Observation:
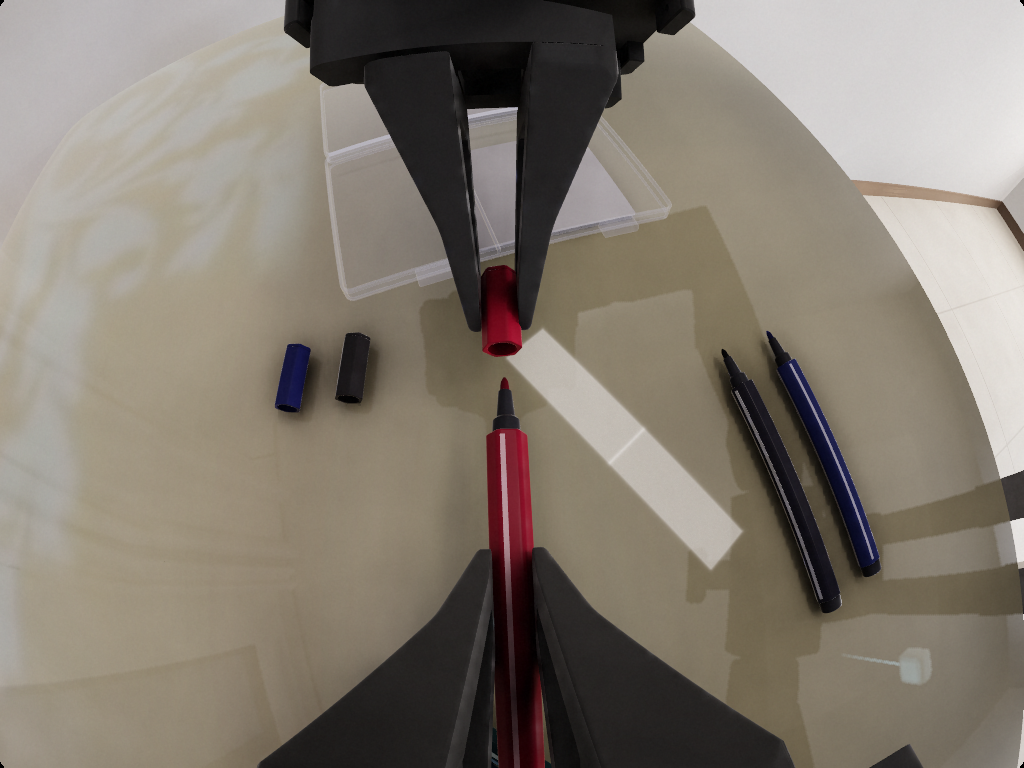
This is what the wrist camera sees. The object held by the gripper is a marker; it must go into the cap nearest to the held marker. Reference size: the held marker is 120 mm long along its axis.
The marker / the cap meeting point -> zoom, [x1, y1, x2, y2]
[380, 290, 600, 510]
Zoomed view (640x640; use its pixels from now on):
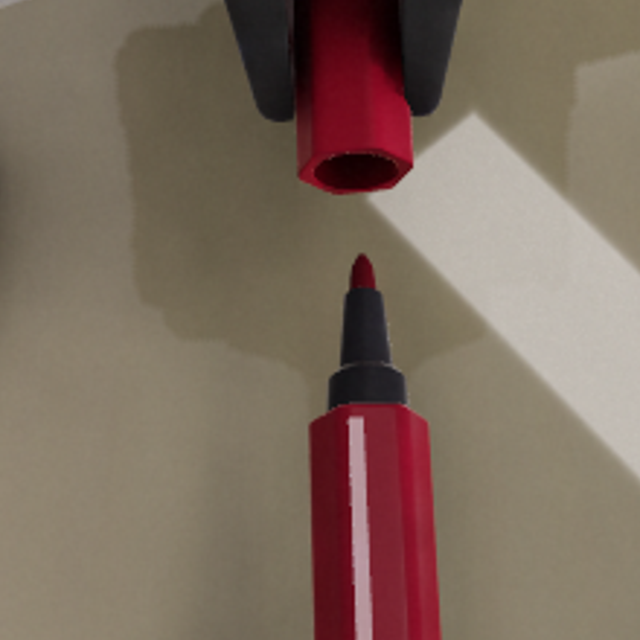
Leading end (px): [361, 253]
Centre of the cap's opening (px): [355, 172]
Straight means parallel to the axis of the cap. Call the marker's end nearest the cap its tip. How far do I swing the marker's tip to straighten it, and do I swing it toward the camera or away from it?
6°, toward the camera
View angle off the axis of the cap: 65°
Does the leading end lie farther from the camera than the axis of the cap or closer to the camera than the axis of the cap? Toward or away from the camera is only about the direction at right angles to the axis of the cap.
Farther
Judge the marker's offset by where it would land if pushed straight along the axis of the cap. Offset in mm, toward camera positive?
-3 mm
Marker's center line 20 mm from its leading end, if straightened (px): [371, 453]
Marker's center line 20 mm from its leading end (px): [369, 446]
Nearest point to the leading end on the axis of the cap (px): [358, 243]
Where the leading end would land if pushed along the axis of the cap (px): [358, 183]
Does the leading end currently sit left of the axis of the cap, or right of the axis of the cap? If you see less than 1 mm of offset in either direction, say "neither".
neither
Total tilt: 6°
